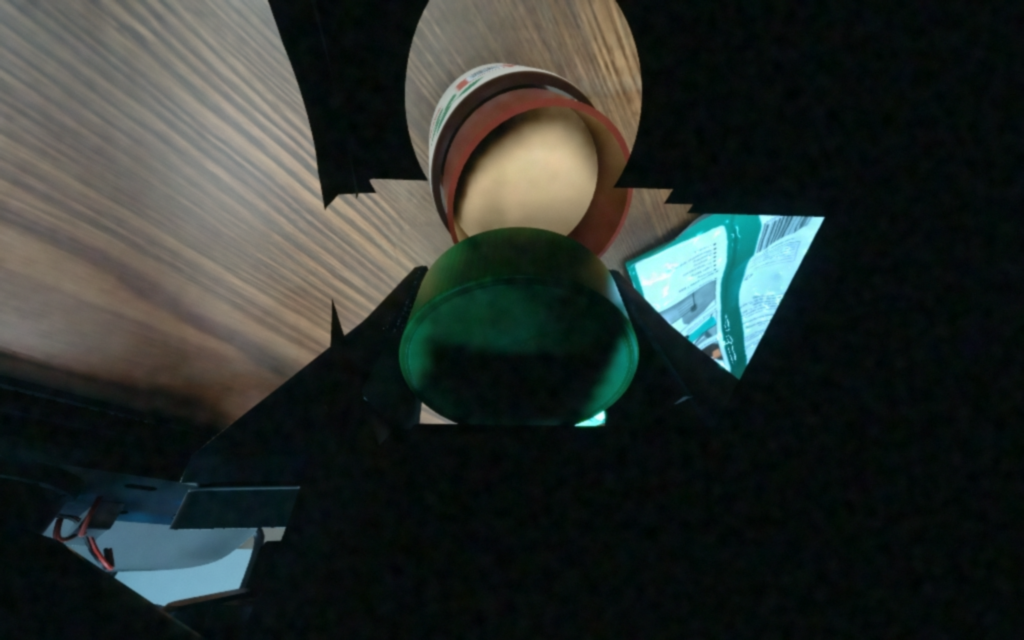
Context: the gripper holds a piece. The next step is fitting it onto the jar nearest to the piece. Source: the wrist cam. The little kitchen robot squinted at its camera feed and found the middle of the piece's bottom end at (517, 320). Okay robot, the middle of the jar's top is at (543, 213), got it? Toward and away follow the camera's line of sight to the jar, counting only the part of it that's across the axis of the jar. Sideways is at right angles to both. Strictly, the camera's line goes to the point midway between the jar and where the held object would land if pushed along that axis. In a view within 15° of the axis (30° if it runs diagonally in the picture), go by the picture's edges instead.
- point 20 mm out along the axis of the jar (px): (565, 244)
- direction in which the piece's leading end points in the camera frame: [0.01, -0.65, 0.76]
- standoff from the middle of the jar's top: 13 mm
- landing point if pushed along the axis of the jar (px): (510, 298)
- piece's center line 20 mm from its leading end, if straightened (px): (532, 364)
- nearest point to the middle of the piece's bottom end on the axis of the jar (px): (556, 231)
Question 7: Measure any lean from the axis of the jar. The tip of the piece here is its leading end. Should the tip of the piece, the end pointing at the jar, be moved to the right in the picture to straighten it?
No
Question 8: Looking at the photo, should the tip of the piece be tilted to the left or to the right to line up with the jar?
To the left.
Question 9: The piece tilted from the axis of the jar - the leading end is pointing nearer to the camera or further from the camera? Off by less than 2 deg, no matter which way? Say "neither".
further
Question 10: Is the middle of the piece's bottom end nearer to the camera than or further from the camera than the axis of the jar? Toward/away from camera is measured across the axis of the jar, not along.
further
